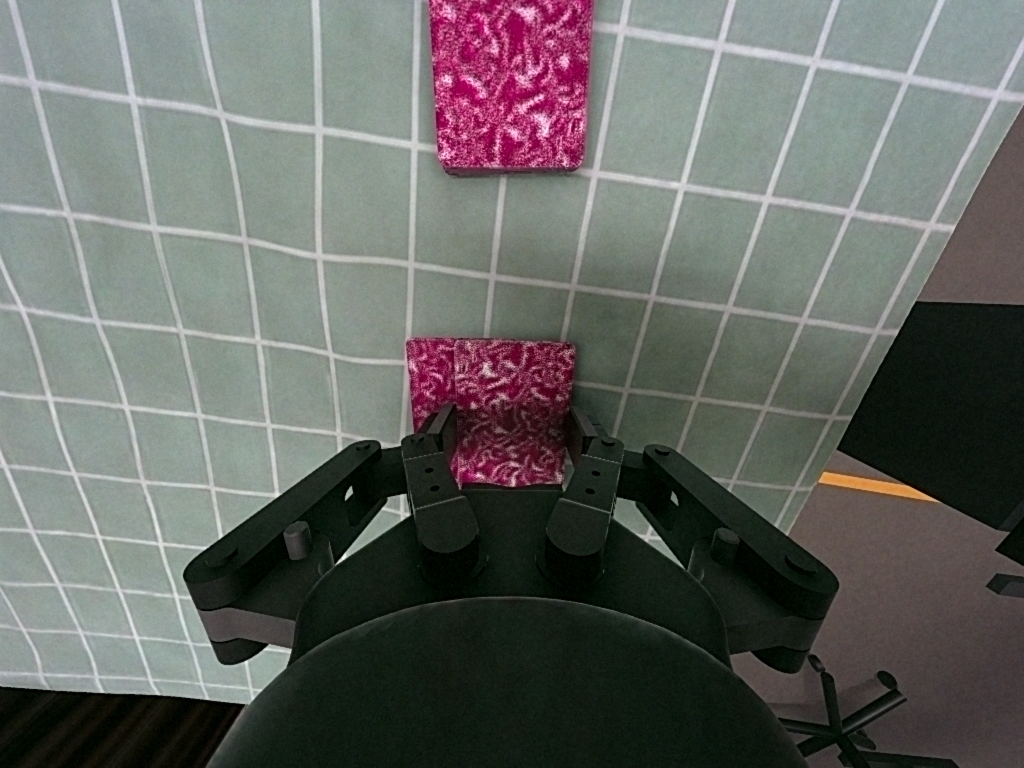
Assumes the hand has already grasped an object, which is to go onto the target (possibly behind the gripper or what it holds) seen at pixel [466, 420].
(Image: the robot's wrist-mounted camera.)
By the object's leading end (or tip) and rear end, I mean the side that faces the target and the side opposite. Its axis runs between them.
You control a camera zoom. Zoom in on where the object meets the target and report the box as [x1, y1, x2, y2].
[280, 130, 660, 510]
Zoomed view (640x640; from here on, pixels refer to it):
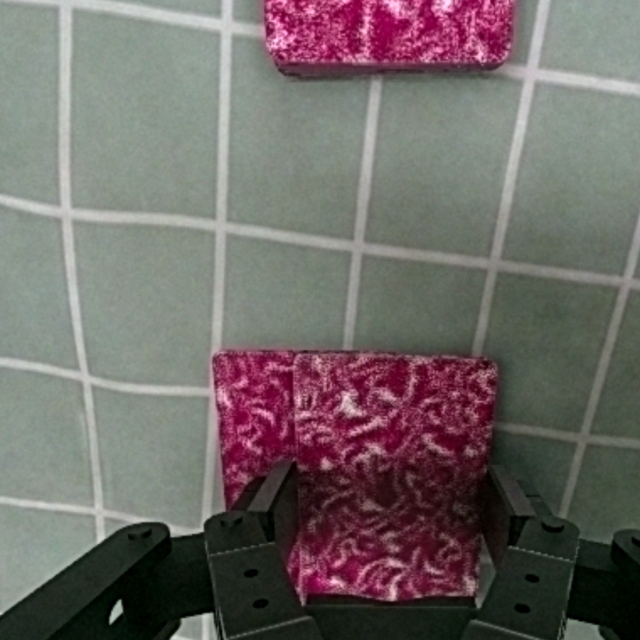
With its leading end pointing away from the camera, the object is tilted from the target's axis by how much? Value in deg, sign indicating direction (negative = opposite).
1
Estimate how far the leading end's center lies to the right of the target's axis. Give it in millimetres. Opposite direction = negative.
25
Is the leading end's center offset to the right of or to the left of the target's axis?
right
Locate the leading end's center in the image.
(391, 494)
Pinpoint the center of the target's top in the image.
(313, 489)
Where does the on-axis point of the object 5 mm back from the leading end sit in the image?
(390, 501)
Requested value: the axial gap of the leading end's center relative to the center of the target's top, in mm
4
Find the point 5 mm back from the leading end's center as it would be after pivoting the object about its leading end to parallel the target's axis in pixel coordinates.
(390, 501)
